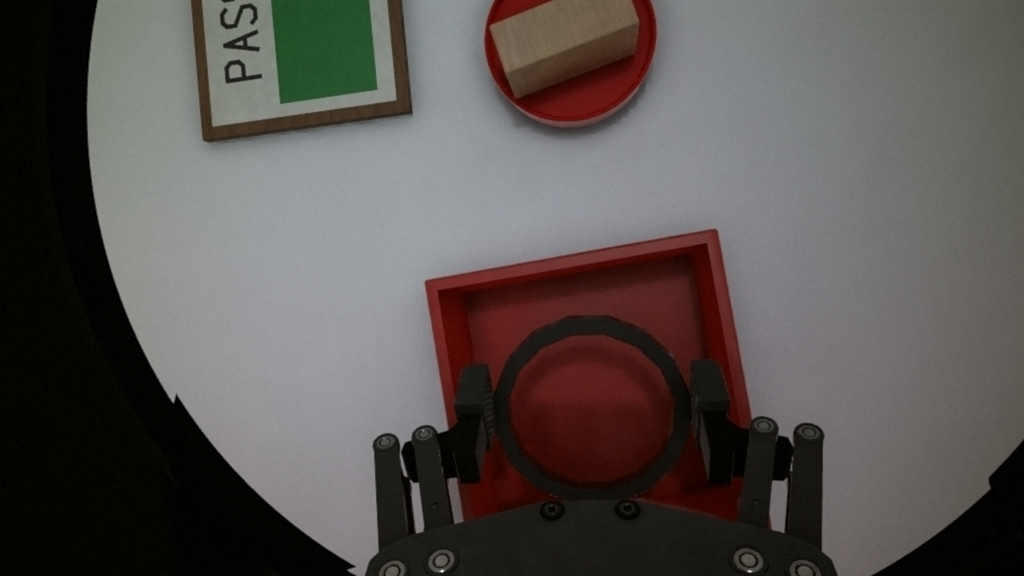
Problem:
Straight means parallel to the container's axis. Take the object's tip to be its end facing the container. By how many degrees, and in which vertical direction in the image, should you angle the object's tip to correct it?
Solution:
12° down
